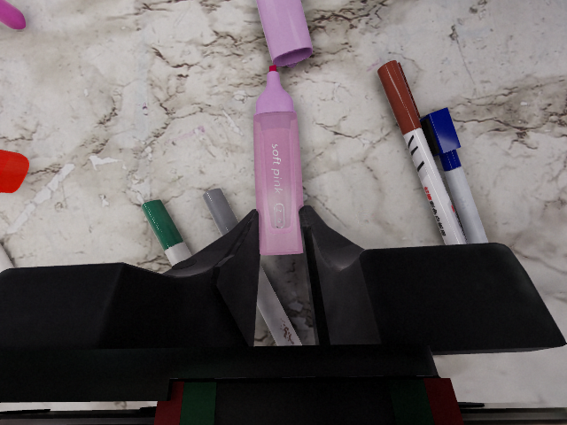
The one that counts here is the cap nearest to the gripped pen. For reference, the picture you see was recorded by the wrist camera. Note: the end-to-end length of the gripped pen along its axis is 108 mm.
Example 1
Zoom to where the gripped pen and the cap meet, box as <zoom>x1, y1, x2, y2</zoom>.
<zoom>210, 10, 340, 140</zoom>
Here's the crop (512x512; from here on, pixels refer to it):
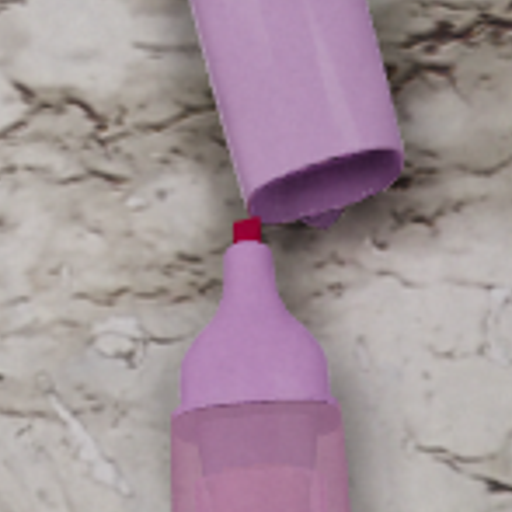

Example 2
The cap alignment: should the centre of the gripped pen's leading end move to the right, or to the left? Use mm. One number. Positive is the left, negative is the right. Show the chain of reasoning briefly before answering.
Leading end at (246, 217), cap at (326, 187)
Gap along the axis ≈ 0.5 mm
Pushed straight in, it lands at (245, 214)
Its miss has a component of 85.1 px to the left
Scale that way ≈ 6.94 px/mm
Offset = 85.1 / 6.94 = 12.3 mm
Answer: -12.3

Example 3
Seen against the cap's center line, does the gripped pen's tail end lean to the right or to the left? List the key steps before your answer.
Leading end at (246, 217)
30 mm back along its center line: (256, 415)
If it were straight, that would be at (300, 418)
The difference has a component of 39.7 px to the left
At about 6.86 px/mm, that's 39.7 / 6.86 = 5.8 mm
Its tail end leans asin(5.8 / 30) = 11° that way, so its leading end points to the right
Answer: Left

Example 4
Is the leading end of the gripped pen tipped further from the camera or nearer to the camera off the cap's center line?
Further
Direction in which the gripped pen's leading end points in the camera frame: [-0.05, -1.00, 0.08]
